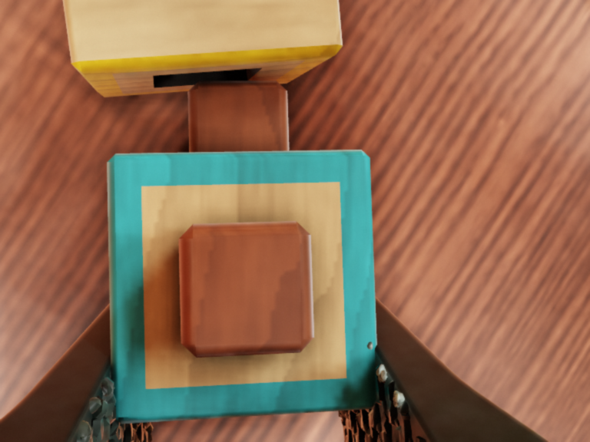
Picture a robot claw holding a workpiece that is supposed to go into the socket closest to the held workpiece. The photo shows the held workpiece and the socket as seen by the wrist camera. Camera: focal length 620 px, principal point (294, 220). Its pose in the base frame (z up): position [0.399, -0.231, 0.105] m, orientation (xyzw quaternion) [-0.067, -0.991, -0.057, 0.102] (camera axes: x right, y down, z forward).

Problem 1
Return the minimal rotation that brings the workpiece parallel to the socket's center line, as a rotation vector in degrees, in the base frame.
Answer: [-8, 0, 6]
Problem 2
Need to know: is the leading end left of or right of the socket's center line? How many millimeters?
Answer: 4.4 mm right
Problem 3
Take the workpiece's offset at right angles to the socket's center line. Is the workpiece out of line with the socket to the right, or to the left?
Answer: right
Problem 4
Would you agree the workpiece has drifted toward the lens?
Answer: No
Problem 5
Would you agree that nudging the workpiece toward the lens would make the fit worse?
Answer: No
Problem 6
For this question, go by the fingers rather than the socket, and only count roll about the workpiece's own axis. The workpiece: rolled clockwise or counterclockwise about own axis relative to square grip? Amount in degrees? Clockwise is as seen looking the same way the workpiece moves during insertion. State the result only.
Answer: 1° clockwise
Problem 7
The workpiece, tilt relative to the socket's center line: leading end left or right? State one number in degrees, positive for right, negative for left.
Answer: 5
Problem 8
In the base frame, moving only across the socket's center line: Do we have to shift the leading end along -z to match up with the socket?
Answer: no
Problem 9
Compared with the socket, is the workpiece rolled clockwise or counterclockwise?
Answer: counterclockwise
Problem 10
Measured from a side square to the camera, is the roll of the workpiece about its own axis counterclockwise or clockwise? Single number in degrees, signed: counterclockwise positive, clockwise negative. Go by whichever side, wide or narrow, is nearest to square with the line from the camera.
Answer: -1
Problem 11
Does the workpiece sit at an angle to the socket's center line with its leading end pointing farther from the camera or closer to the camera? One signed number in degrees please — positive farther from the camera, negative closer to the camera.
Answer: 9
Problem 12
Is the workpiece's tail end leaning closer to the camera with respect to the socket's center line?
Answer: yes
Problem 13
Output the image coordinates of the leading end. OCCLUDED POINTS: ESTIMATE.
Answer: (237, 90)
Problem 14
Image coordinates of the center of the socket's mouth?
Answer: (204, 78)
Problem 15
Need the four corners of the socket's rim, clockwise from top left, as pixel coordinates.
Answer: (152, 76), (263, 68), (247, 81), (153, 88)
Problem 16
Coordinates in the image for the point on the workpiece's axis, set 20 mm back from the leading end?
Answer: (241, 228)
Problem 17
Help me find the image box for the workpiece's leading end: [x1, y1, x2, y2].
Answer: [186, 77, 287, 101]
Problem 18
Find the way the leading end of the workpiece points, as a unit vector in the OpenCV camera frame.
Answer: [-0.03, -1.00, 0.04]
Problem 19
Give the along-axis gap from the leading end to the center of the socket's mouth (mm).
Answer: 1.7
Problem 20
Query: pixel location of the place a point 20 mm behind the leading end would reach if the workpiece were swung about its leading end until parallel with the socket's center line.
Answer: (251, 226)
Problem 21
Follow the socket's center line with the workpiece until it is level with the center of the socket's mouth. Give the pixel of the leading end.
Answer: (236, 78)
